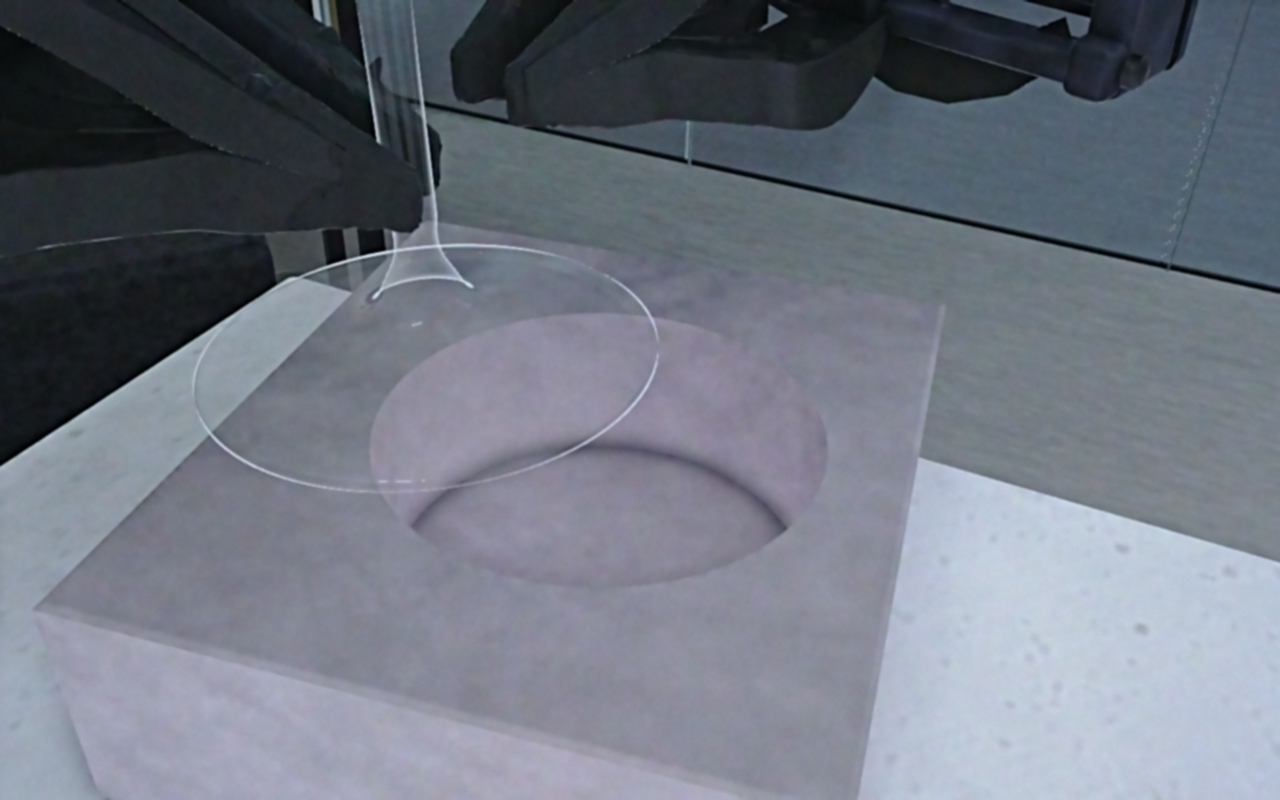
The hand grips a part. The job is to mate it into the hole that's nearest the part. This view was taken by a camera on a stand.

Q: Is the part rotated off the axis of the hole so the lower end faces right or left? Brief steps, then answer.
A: Lower end at (431, 357)
50 mm back along its center line: (391, 73)
If it were straight, that would be at (406, 74)
The difference has a component of 15.5 px left
At about 6.82 px/mm, that's 15.5 / 6.82 = 2.3 mm
Its top leans asin(2.3 / 50) = 3° that way, so its lower end points right
Answer: right
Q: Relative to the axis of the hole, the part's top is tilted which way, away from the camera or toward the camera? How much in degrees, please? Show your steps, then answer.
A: Lower end at (431, 357)
50 mm back along its center line: (391, 73)
If it were straight, that would be at (406, 74)
The difference has a component of 1.9 px away from the camera
At about 2.38 px/mm, that's 1.9 / 2.38 = 0.8 mm
Its top leans asin(0.8 / 50) = 1° that way, so its lower end points toward the camera
Answer: away, 1°
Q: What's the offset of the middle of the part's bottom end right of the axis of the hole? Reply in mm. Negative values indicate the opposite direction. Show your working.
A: Lower end at (431, 357), hole at (600, 429)
Gap along the axis ≈ 10.2 mm
Pushed straight in, it lands at (436, 406)
Its miss has a component of 163.1 px left
Scale that way ≈ 5.73 px/mm
Offset = 163.1 / 5.73 = 28.5 mm
Answer: -28.5
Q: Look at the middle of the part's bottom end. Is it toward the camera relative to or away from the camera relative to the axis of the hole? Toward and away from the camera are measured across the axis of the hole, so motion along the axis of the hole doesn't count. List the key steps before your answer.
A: Lower end at (431, 357), hole at (600, 429)
Gap along the axis ≈ 10.2 mm
Pushed straight in, it lands at (436, 406)
Its miss has a component of 29.8 px away from the camera
Scale that way ≈ 3.32 px/mm
Offset = 29.8 / 3.32 = 9.0 mm
Answer: away
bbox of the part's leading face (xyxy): [197, 253, 657, 500]
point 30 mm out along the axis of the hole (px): (601, 277)
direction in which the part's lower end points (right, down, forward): [0.02, 0.83, 0.56]
